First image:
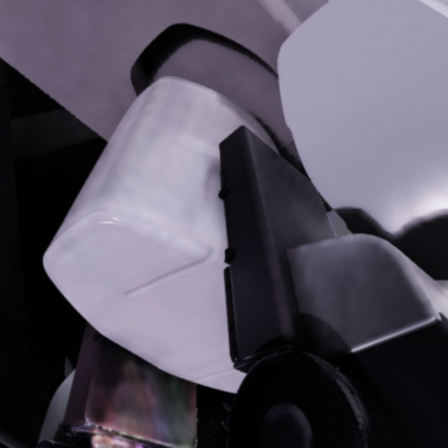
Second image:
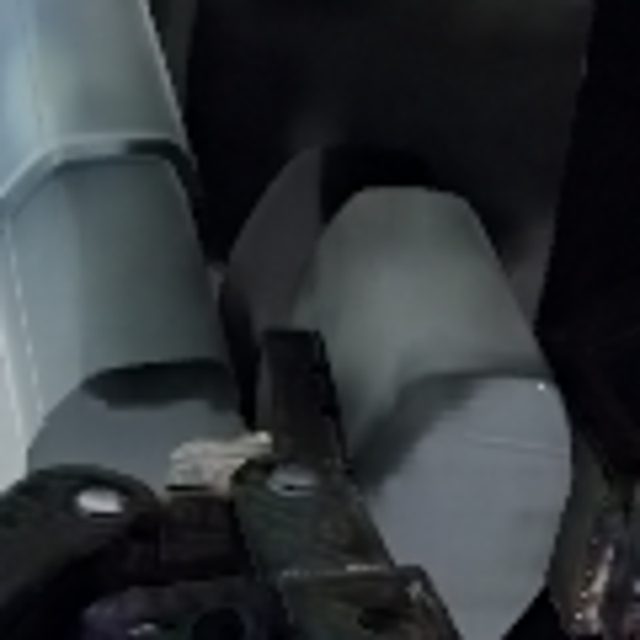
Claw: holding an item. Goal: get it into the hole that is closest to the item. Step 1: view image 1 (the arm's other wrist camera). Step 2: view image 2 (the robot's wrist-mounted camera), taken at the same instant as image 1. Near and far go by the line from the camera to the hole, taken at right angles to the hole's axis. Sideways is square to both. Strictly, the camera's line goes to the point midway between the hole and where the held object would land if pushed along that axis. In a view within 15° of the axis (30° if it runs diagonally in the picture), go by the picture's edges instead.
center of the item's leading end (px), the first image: (210, 157)
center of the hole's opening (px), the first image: (219, 115)
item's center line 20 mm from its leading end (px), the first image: (202, 209)
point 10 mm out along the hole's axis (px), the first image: (216, 135)
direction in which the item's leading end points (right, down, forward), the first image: [0.14, -0.58, 0.80]
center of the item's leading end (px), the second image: (385, 337)
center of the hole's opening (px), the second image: (338, 307)
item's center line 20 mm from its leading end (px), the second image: (408, 415)
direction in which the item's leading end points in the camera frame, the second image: [0.03, -0.32, 0.95]
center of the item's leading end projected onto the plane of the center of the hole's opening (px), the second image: (367, 295)
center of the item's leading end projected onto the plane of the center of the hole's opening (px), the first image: (214, 129)
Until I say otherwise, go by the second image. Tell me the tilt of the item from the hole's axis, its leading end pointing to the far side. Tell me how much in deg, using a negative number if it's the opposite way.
0
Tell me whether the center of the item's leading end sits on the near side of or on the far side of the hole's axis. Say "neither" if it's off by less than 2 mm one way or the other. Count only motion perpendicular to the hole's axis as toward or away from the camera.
neither
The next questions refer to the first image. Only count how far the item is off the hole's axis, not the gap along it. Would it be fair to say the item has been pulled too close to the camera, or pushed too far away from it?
pushed
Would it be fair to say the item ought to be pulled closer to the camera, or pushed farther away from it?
pulled
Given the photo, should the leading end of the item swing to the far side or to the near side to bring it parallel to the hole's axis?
near side
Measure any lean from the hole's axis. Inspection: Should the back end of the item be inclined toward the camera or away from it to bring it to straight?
The back end should be inclined 4° away from the camera.
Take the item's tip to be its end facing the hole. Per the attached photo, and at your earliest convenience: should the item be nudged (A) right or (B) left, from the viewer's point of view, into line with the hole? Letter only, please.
A
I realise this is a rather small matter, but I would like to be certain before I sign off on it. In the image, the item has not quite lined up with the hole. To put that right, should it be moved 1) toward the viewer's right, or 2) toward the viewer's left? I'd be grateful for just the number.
1
